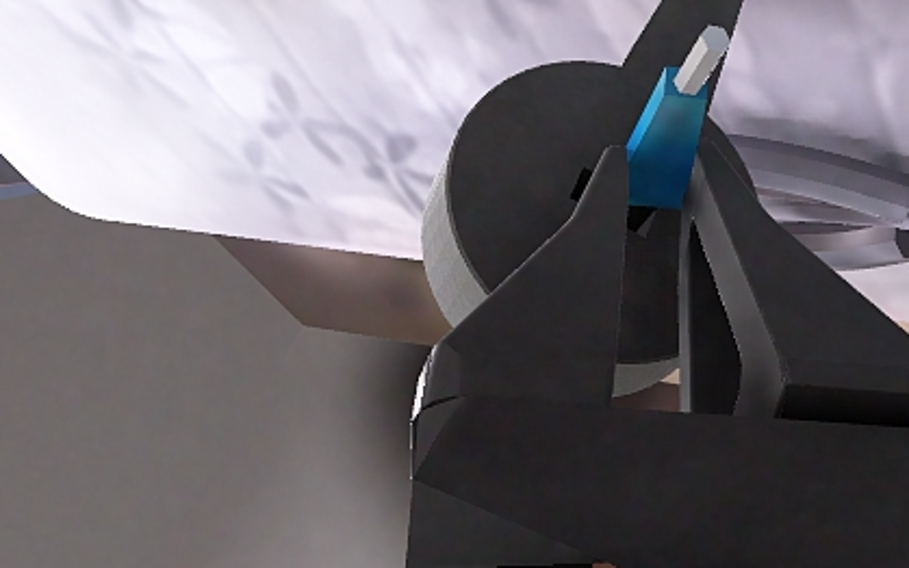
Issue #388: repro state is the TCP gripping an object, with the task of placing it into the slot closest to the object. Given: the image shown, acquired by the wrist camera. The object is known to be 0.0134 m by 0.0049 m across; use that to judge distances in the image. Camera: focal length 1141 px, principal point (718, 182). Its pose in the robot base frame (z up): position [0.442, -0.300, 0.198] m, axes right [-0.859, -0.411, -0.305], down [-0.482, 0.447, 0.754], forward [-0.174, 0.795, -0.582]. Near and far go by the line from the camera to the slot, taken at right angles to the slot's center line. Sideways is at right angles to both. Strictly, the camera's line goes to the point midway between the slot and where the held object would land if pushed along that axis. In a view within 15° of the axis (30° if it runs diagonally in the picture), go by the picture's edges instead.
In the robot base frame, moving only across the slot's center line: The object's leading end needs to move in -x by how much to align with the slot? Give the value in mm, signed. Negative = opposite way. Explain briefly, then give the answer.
Move right ≈ -3.8 mm, along [-0.98, 0.00, 0.21]
Move away from the camera ≈ 1.0 mm, along [-0.21, 0.00, -0.98]
x: -3.8 × -0.98 + 1.0 × -0.21 = 3.5 mm
Answer: -3.5

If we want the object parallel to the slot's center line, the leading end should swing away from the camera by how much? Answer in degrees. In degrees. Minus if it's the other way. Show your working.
If it were straight, the object would be seen about 35° from end-on
It's seen about 26° from end-on
Its tail end leans 35 - 26 = 9° toward the camera, so its leading end points away from the camera
Answer: -9

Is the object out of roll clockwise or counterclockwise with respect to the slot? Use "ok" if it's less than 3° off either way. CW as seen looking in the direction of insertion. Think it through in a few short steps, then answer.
Across its leading end, its midline runs from (609, 190) to (684, 200)
Matched to the slot, that would run from (612, 180) to (681, 210)
So it's rolled about 17° counterclockwise
Answer: counterclockwise

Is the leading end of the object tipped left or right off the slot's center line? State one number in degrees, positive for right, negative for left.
8

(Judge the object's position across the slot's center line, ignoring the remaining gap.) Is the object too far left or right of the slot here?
right

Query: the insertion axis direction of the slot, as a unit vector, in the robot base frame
[0.00, 1.00, 0.00]

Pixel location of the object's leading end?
(647, 195)

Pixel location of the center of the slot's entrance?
(614, 202)

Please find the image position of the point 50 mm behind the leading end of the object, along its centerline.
(703, 46)

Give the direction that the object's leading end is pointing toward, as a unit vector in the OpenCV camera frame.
[-0.21, 0.43, 0.88]

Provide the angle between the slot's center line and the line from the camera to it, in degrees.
33°

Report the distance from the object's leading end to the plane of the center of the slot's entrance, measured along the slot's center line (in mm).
9.9 mm

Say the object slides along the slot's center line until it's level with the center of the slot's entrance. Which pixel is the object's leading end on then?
(627, 218)
